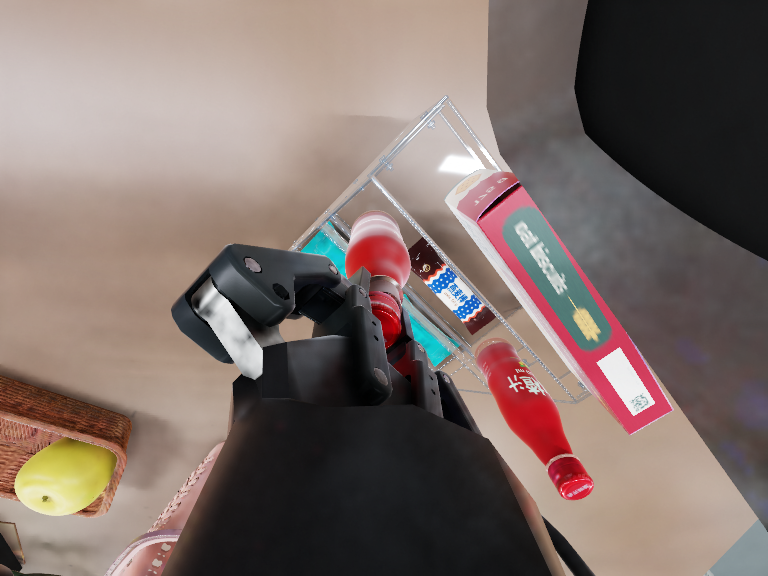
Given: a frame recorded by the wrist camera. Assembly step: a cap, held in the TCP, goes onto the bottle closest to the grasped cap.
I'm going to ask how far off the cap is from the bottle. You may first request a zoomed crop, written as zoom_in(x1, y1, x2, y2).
zoom_in(310, 240, 410, 340)
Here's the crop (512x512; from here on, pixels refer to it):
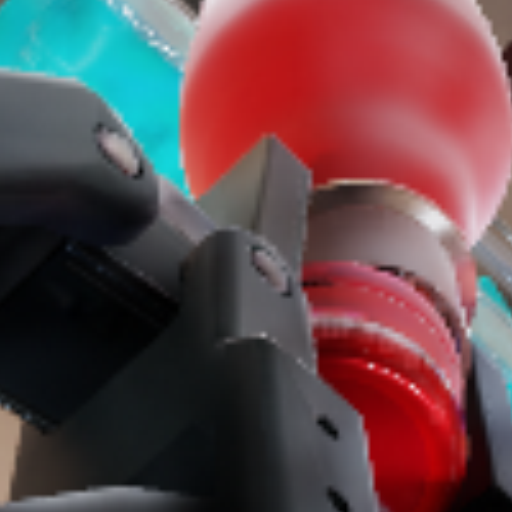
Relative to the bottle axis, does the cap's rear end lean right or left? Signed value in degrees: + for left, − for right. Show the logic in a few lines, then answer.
Leading end at (329, 375)
10 mm back along its center line: (327, 421)
If it were straight, that would be at (331, 421)
The difference has a component of 3.7 px left
At about 9.72 px/mm, that's 3.7 / 9.72 = 0.4 mm
Its rear end leans asin(0.4 / 10) = 2° that way, so its leading end points right
Final answer: +2
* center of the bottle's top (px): (363, 360)
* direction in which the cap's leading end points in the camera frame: [-0.01, -0.39, 0.92]
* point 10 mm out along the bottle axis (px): (367, 405)
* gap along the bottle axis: 3.2 mm
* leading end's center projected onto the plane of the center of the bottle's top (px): (329, 362)
